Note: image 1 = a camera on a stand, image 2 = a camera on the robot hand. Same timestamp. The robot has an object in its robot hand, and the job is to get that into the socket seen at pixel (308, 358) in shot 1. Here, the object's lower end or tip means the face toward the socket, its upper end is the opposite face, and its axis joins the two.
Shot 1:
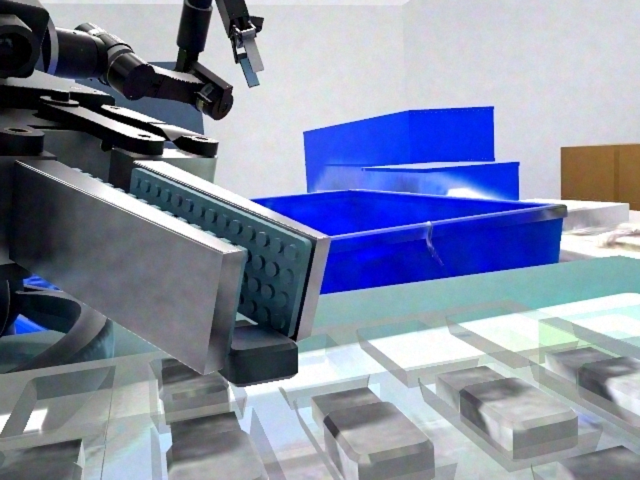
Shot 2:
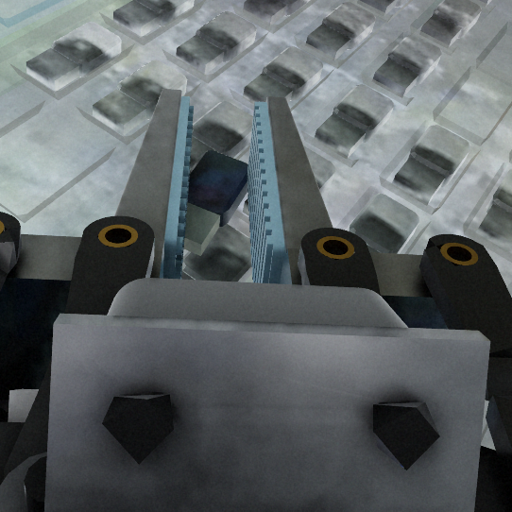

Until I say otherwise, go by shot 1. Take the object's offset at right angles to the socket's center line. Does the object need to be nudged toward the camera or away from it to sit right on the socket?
Away from it
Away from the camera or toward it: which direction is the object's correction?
Away from the camera.
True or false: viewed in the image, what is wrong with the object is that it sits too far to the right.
False
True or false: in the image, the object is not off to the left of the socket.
False
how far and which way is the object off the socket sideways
14.8 mm left
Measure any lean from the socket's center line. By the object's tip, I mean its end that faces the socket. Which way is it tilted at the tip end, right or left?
left
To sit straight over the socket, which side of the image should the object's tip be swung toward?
Right
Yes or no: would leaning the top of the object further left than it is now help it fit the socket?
yes
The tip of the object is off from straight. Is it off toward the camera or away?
toward
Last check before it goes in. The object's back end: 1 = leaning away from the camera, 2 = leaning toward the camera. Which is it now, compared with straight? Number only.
1
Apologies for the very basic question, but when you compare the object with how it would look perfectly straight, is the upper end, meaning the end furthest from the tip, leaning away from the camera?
Yes
